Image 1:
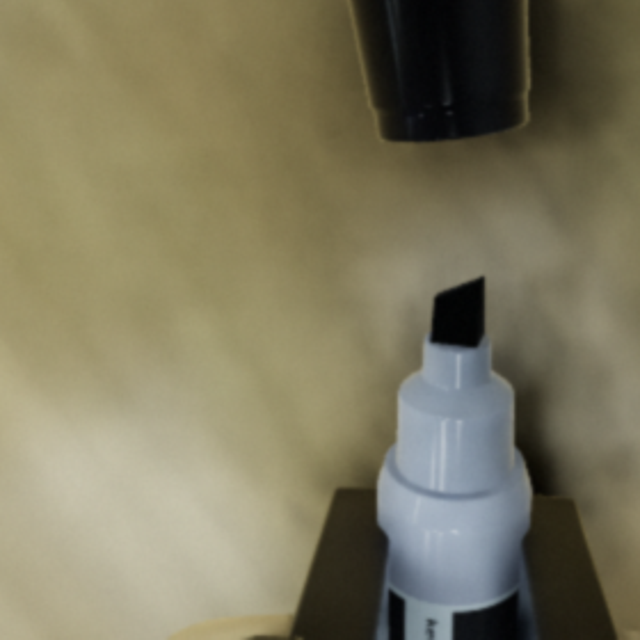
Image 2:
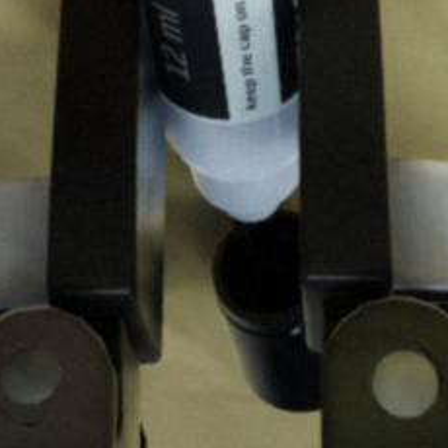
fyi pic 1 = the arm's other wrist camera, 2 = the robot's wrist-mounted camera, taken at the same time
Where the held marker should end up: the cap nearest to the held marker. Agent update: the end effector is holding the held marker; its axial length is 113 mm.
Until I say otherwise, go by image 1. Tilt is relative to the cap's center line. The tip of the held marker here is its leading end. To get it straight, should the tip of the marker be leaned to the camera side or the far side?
Lean it 3° to the far side.
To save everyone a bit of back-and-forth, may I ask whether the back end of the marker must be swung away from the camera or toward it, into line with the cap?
Toward
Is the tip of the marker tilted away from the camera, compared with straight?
No
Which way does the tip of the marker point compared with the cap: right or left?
Right
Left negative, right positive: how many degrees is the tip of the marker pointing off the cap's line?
8°
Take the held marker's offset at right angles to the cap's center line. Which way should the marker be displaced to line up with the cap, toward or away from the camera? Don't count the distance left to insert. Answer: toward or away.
away
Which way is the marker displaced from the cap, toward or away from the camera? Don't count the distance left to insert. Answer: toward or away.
toward
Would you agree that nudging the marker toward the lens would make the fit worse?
Yes
